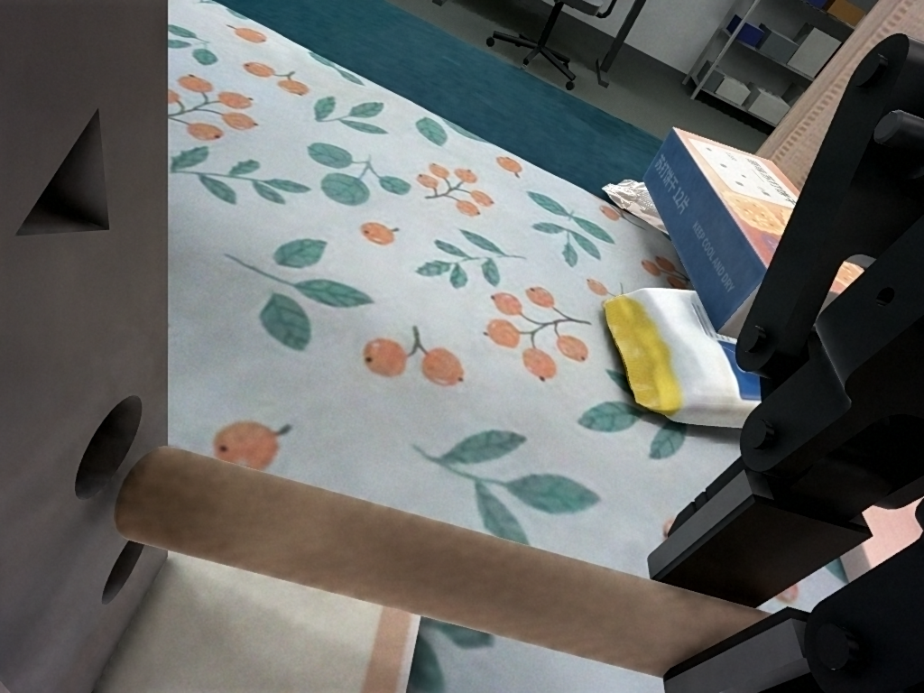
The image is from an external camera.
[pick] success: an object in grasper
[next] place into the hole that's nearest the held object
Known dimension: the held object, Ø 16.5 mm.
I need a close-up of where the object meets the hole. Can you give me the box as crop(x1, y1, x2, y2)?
crop(0, 153, 540, 693)
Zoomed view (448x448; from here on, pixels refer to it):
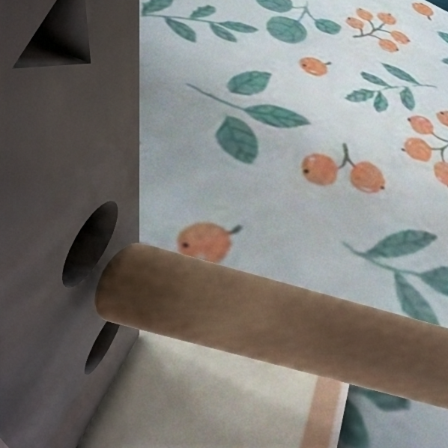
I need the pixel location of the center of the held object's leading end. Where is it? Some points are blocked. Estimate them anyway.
(106, 275)
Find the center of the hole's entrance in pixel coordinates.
(92, 243)
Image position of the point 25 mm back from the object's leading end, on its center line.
(222, 307)
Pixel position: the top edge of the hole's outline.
(114, 201)
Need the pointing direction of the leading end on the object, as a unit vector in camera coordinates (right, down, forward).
[-0.95, -0.30, -0.10]
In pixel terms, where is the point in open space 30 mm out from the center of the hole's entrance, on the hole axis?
(240, 290)
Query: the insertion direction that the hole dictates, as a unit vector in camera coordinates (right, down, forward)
[-0.92, -0.35, -0.16]
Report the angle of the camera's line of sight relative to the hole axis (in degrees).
72
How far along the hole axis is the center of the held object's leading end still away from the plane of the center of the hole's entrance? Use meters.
0.003 m
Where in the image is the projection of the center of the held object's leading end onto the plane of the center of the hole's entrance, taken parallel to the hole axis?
(93, 271)
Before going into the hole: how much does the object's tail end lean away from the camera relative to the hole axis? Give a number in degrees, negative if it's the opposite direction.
-4
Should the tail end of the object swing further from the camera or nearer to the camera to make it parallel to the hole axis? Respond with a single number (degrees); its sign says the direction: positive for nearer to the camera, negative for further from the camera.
-4
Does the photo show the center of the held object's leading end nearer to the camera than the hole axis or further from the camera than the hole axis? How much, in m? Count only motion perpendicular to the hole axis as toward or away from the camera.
0.009 m further
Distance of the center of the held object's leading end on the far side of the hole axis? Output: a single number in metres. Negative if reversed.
0.009
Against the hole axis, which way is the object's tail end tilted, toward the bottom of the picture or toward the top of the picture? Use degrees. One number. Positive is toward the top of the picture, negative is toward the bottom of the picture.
2
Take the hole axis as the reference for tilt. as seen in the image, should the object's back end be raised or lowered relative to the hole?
it should be lowered.
